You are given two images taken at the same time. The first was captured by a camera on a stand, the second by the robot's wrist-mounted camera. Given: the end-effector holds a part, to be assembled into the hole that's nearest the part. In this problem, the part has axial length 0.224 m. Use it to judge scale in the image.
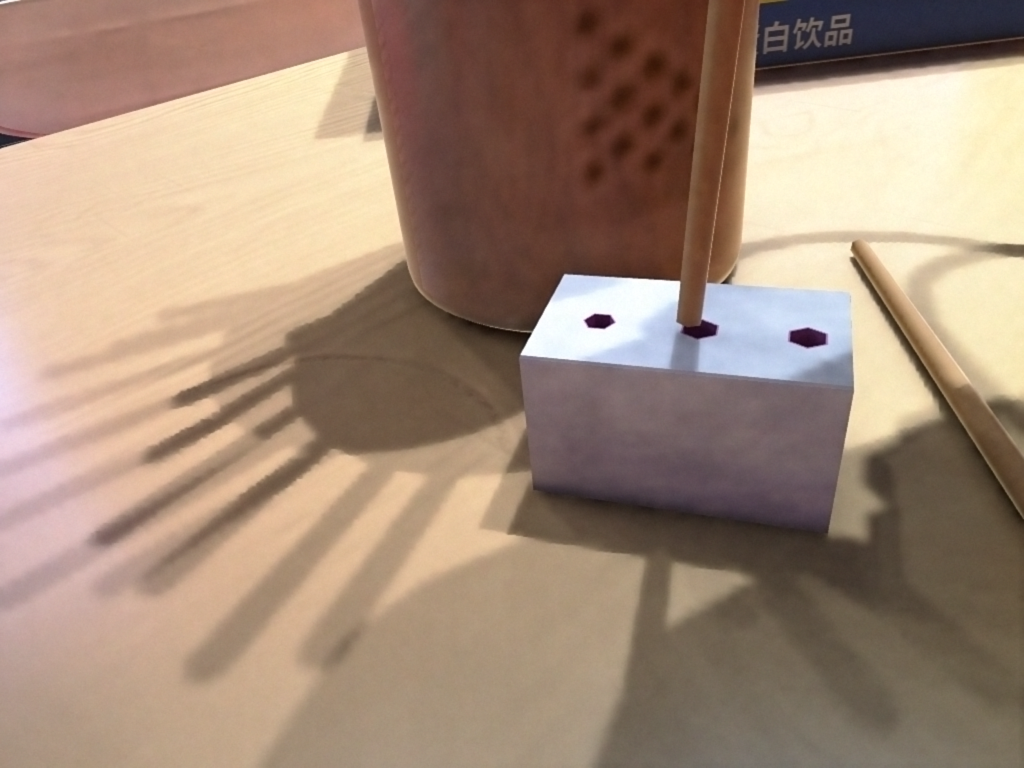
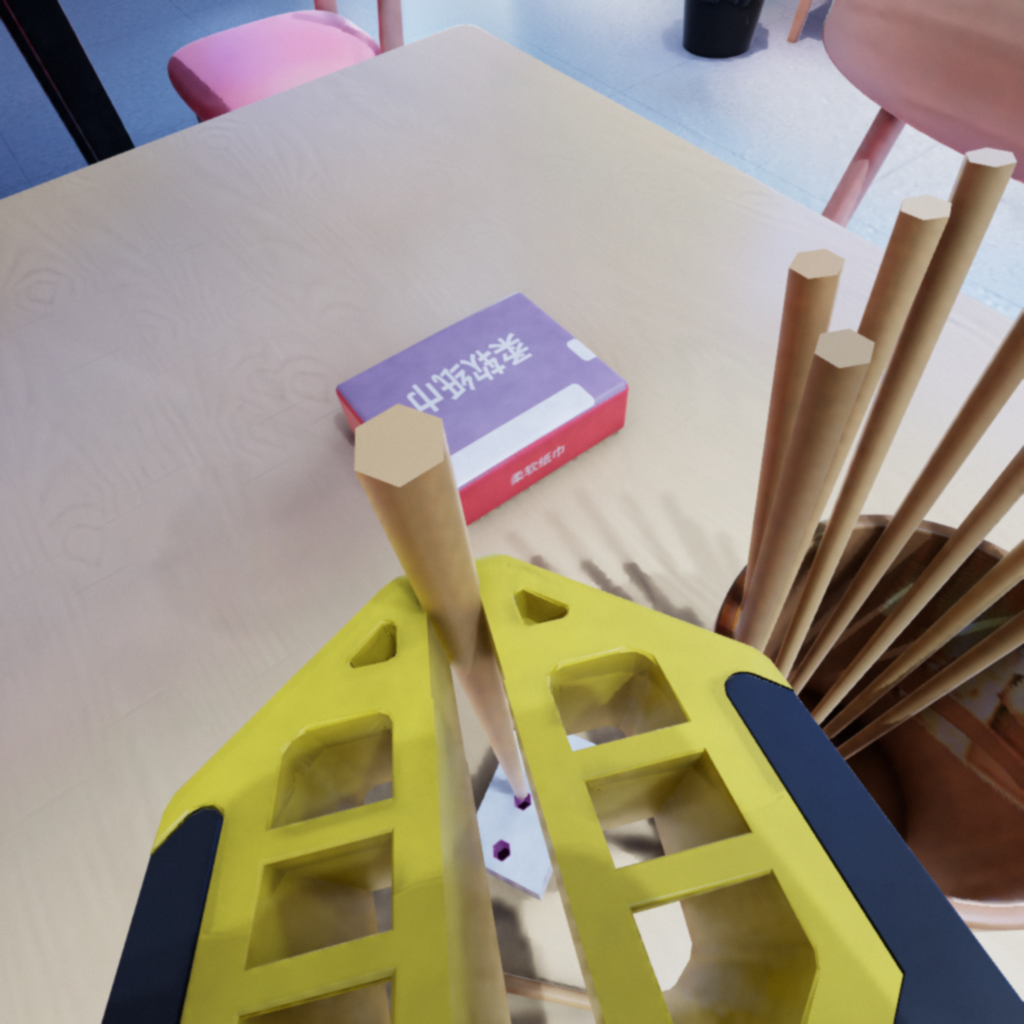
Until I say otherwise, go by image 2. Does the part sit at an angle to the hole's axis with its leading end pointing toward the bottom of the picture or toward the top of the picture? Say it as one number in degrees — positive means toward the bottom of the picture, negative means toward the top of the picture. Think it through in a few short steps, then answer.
Leading end at (521, 792)
50 mm back along its center line: (514, 773)
If it were straight, that would be at (513, 759)
The difference has a component of 13.1 px toward the bottom of the picture
At about 3.44 px/mm, that's 13.1 / 3.44 = 3.8 mm
Its upper end leans asin(3.8 / 50) = 4° that way, so its leading end points toward the top of the picture
Answer: -4
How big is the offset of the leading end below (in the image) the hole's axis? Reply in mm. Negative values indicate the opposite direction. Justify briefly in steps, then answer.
Leading end at (521, 792), hole at (522, 800)
Gap along the axis ≈ 2.2 mm
Pushed straight in, it lands at (521, 794)
Its miss has a component of 6.1 px toward the top of the picture
Scale that way ≈ 2.9 px/mm
Offset = 6.1 / 2.9 = 2.1 mm
Answer: -2.1
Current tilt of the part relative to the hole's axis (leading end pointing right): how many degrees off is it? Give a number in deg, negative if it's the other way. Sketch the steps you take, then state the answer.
Leading end at (521, 792)
50 mm back along its center line: (514, 773)
If it were straight, that would be at (513, 759)
The difference has a component of 1.2 px right
At about 3.29 px/mm, that's 1.2 / 3.29 = 0.4 mm
Its upper end leans asin(0.4 / 50) = 0° that way
Answer: 0
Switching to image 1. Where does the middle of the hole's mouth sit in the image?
(699, 329)
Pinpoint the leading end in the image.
(689, 320)
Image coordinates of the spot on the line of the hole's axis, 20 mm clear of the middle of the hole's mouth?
(704, 224)
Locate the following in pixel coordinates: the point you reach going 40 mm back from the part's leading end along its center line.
(717, 85)
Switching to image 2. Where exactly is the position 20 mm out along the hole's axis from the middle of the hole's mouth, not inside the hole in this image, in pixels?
(519, 789)
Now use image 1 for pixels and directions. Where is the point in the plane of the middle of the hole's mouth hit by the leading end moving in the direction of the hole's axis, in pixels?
(688, 331)
